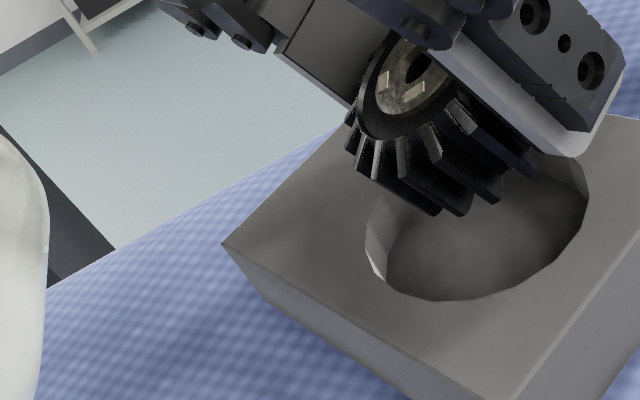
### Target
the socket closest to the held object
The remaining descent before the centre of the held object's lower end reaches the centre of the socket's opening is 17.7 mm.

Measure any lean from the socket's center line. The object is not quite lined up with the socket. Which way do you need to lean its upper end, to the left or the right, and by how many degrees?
To the right, 24°
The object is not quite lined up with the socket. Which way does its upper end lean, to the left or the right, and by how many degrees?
To the left, 24°
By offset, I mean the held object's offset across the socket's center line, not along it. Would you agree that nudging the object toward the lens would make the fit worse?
No
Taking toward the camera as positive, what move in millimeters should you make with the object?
8 mm
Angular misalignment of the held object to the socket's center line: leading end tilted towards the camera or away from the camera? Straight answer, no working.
Away
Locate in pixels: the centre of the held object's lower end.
[483, 114]
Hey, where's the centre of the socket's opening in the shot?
[469, 209]
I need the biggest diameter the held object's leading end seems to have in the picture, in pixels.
239 px
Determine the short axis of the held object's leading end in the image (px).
141 px
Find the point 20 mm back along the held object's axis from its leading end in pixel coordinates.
[423, 67]
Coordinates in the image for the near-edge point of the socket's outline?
[500, 292]
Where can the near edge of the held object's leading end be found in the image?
[521, 189]
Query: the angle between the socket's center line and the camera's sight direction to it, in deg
48 degrees
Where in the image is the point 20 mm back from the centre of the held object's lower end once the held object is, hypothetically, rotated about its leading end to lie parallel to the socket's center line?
[455, 41]
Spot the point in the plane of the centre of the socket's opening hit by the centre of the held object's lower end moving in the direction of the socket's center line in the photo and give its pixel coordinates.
[504, 170]
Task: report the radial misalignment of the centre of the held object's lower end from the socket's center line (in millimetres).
14 mm
